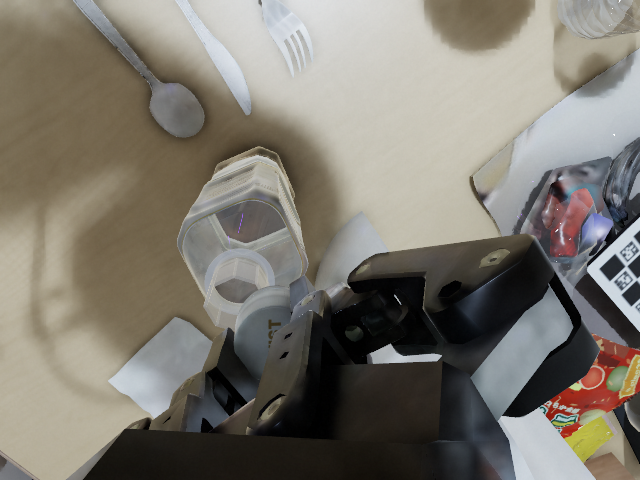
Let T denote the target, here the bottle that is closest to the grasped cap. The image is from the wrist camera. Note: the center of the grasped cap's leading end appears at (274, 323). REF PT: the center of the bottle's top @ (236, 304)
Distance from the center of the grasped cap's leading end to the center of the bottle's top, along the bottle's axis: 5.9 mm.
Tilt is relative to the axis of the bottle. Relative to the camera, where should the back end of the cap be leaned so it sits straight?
Away from the camera
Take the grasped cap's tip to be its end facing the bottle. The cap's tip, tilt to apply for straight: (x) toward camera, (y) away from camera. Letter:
x
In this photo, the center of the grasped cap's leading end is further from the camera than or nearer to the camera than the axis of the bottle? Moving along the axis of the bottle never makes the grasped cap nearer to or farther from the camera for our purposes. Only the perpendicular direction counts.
further
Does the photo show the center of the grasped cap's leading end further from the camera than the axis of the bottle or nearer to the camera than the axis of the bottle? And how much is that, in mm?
further, 5 mm
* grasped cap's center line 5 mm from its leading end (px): (274, 328)
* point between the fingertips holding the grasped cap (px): (274, 325)
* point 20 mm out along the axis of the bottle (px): (232, 330)
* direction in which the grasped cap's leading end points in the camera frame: [-0.10, -0.16, 0.98]
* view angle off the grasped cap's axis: 19 degrees
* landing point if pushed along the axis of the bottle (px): (274, 316)
